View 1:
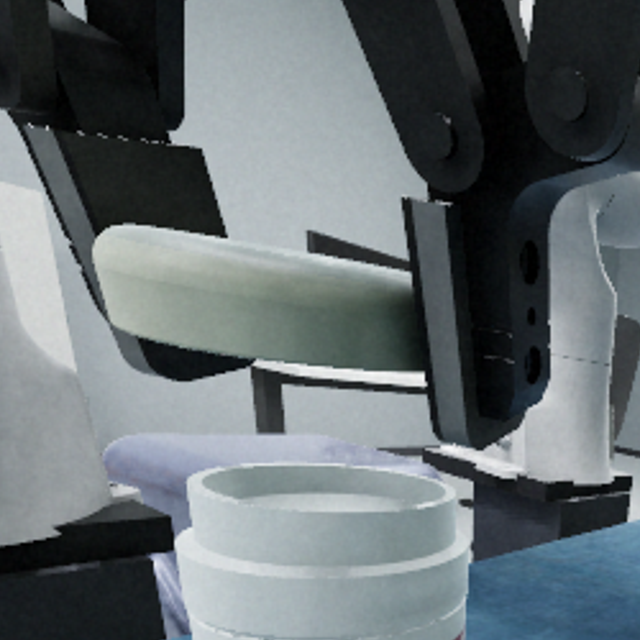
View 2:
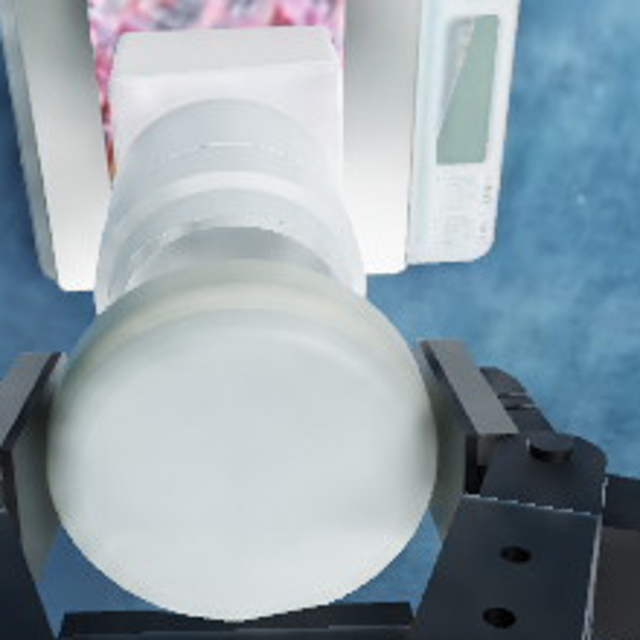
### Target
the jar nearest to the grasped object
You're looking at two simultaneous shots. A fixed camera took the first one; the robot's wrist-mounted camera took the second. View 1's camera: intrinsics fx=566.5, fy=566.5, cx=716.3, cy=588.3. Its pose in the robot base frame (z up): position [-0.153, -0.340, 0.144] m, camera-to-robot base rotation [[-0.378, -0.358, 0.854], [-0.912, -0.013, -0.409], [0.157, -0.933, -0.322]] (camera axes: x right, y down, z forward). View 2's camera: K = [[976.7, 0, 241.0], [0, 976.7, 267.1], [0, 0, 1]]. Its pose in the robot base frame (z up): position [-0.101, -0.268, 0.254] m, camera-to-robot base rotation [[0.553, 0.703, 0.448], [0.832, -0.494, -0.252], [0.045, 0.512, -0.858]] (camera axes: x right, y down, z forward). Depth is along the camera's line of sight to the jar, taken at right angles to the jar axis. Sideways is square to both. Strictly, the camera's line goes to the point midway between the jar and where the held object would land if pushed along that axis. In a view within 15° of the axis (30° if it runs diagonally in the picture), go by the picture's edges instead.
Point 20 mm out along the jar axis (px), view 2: (237, 401)
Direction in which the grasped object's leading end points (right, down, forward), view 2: [-0.01, -0.42, 0.91]

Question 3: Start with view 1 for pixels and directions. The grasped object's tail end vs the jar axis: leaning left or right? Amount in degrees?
3° left

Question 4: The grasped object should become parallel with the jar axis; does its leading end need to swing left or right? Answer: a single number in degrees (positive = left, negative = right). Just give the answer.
3
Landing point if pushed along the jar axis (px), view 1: (333, 484)
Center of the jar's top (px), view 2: (232, 328)
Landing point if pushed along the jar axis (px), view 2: (234, 327)
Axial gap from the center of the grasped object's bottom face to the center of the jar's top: 26 mm
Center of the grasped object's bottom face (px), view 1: (324, 343)
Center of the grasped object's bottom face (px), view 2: (241, 426)
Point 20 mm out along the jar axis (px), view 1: (329, 379)
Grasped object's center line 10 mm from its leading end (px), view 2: (241, 466)
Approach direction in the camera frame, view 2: [-0.04, -0.51, 0.86]

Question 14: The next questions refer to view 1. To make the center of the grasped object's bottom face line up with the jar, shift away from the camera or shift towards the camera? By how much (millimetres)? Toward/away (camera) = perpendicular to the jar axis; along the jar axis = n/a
0 mm

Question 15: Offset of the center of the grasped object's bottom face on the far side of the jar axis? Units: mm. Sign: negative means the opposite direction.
0
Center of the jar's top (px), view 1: (335, 484)
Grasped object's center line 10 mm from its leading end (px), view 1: (317, 283)

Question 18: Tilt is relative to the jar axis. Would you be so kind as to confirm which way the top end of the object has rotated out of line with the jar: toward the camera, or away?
Toward
